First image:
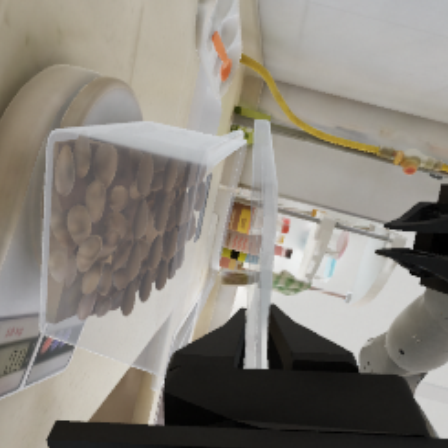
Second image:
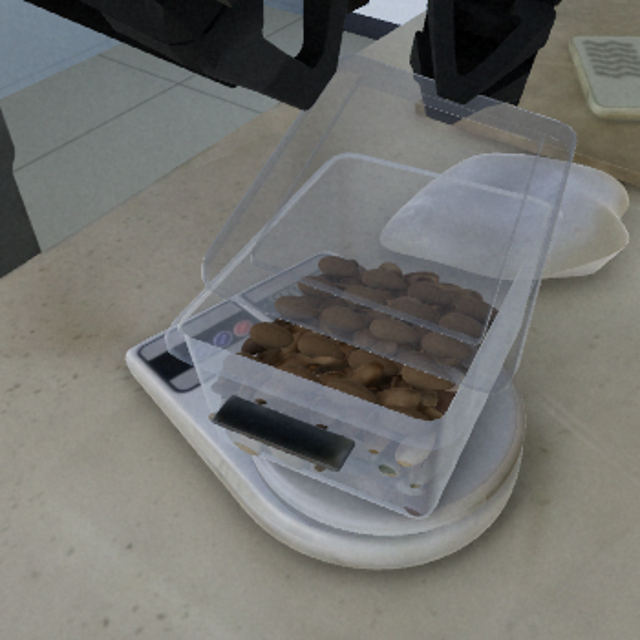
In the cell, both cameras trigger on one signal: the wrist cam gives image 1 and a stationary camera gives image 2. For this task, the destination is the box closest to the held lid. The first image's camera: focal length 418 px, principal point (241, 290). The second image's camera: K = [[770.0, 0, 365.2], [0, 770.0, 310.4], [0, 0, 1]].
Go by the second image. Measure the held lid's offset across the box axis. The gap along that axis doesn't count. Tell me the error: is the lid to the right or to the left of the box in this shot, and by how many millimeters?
To the right, 11.5 millimeters

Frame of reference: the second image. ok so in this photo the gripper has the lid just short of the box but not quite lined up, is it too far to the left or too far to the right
too far to the right

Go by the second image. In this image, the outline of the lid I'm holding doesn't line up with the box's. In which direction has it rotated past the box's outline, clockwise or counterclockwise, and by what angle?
Counterclockwise, 7.2°.

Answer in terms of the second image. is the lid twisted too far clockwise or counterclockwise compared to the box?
counterclockwise

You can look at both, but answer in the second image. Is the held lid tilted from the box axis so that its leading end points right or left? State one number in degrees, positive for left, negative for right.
8.9

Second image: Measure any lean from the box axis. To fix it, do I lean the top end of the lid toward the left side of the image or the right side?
Left side

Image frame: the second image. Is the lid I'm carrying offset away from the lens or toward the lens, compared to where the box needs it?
It's offset away from the lens.

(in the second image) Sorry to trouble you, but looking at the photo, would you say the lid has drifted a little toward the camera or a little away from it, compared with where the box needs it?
away

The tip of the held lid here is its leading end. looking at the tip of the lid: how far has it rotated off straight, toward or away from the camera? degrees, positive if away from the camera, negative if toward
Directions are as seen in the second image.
+9.0°

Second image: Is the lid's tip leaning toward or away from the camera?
It's leaning away from the camera.
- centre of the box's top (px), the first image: (213, 242)
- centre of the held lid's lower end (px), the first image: (249, 248)
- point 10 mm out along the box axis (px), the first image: (228, 246)
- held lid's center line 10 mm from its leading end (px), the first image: (265, 249)
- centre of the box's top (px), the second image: (381, 261)
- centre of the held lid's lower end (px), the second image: (408, 206)
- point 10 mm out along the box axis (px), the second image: (381, 244)
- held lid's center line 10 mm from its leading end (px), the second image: (412, 189)
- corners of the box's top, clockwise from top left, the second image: (341, 149), (558, 202), (442, 433), (166, 333)
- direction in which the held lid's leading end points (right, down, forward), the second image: [-0.14, 0.61, 0.78]
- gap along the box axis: 23.9 mm
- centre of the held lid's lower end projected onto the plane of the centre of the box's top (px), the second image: (406, 248)
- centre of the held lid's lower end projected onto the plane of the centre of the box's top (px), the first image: (212, 238)
